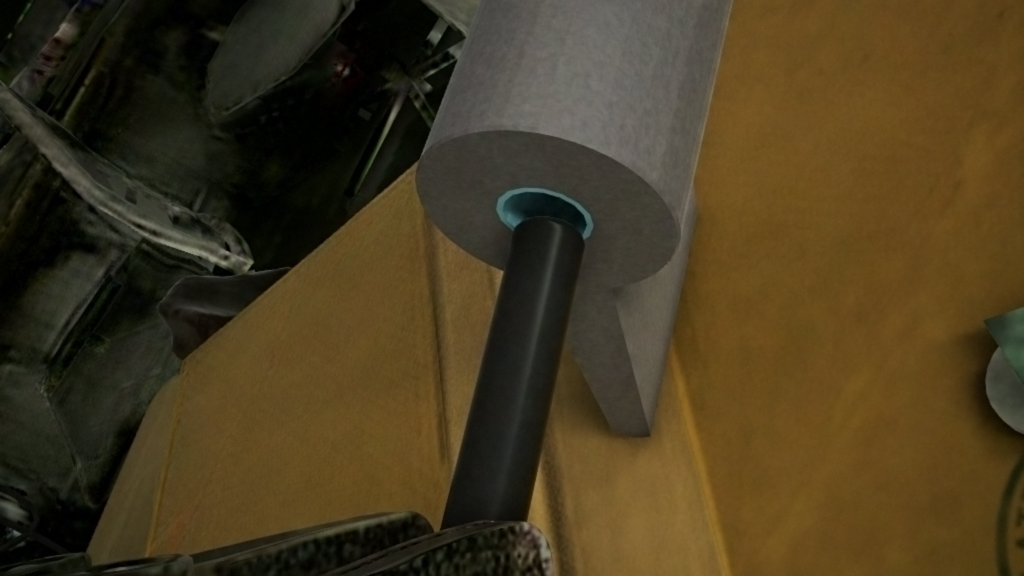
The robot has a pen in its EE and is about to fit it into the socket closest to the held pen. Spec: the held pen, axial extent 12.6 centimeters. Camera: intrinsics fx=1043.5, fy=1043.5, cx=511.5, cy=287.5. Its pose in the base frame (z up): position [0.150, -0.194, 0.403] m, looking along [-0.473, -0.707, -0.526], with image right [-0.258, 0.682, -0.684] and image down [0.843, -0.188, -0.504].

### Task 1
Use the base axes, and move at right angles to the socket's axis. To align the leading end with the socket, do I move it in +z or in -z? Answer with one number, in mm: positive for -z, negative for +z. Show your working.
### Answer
Move right ≈ -1.4 mm, along [0.00, 0.61, -0.79]
Move away from the camera ≈ -0.7 mm, along [0.00, -0.79, -0.61]
z: -1.4 × -0.79 + -0.7 × -0.61 = 1.5 mm
=> -1.5

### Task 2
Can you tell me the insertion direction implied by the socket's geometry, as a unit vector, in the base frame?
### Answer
[-1.00, 0.00, 0.00]

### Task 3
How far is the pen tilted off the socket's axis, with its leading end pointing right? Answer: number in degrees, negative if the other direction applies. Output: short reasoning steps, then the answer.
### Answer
Leading end at (550, 230)
30 mm back along its center line: (507, 421)
If it were straight, that would be at (496, 414)
The difference has a component of 12.2 px right
At about 7.5 px/mm, that's 12.2 / 7.5 = 1.6 mm
Its rear end leans asin(1.6 / 30) = 3° that way, so its leading end points left
=> -3

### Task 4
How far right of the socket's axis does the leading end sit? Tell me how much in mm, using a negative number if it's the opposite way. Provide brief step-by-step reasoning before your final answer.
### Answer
Leading end at (550, 230), socket at (544, 217)
Gap along the axis ≈ 1.3 mm
Pushed straight in, it lands at (553, 222)
Its miss has a component of 9.8 px right
Scale that way ≈ 6.82 px/mm
Offset = 9.8 / 6.82 = 1.4 mm
=> 1.4

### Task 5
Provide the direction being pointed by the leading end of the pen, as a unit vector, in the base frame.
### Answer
[-1.00, 0.01, 0.07]

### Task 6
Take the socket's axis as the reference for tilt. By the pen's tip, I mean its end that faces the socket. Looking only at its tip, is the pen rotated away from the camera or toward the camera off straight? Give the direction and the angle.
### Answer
Toward the camera, 3°

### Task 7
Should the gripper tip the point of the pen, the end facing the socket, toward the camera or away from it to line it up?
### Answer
Away from it

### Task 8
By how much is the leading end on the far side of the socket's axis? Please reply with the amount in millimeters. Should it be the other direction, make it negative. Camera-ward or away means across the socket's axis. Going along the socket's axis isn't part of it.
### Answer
0.7

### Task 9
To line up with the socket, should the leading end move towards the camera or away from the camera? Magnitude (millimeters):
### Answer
towards, 0.7 mm

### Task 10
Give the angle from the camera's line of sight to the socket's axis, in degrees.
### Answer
58°

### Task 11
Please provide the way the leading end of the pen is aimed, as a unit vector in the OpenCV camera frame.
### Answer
[0.21, -0.88, 0.43]
